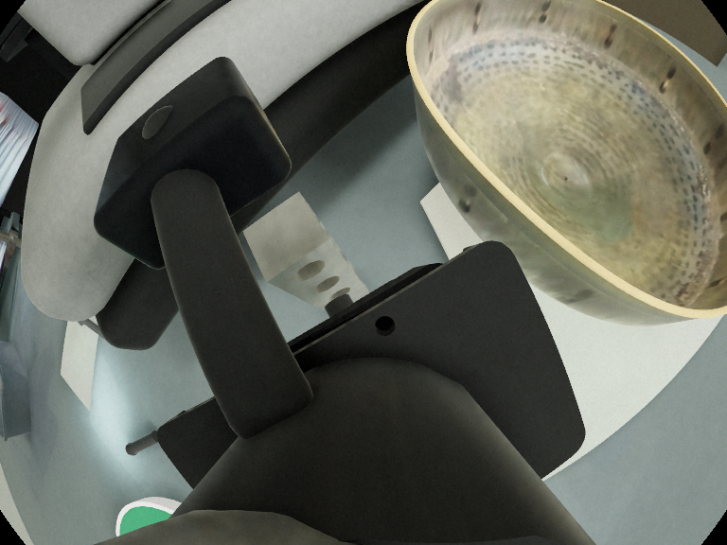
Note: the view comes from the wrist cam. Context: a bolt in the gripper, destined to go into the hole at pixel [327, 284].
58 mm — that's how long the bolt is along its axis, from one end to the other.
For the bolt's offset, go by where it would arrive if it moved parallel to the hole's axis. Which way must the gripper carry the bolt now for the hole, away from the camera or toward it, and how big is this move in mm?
Away from the camera, 11.1 mm.
